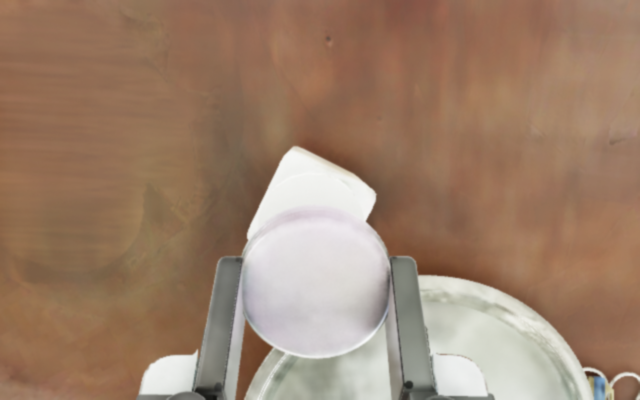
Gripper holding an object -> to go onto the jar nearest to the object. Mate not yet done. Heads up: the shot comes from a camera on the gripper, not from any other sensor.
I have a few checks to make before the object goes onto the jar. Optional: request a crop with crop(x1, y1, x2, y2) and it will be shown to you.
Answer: crop(170, 60, 500, 390)
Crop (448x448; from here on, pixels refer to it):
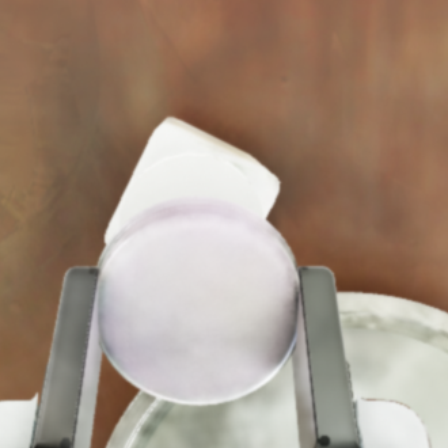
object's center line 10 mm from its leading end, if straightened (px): (198, 307)
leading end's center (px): (197, 293)
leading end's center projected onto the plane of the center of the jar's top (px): (195, 257)
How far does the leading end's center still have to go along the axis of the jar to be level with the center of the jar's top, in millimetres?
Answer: Unclear when looking along the axis: roughly 21 to 40 mm. A look from the side would help.
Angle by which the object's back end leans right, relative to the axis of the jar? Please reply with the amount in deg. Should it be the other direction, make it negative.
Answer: 0
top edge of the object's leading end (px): (197, 193)
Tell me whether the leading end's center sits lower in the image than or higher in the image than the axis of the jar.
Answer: lower
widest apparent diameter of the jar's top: 146 px
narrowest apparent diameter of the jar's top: 142 px
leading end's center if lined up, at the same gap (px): (192, 257)
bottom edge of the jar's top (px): (192, 299)
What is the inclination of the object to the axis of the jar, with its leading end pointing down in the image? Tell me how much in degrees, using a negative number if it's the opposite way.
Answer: -8
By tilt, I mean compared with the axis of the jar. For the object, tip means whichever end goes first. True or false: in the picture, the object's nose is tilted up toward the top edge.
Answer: True
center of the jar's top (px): (192, 228)
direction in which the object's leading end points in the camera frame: [-0.02, -0.27, 0.96]
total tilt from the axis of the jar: 8 deg
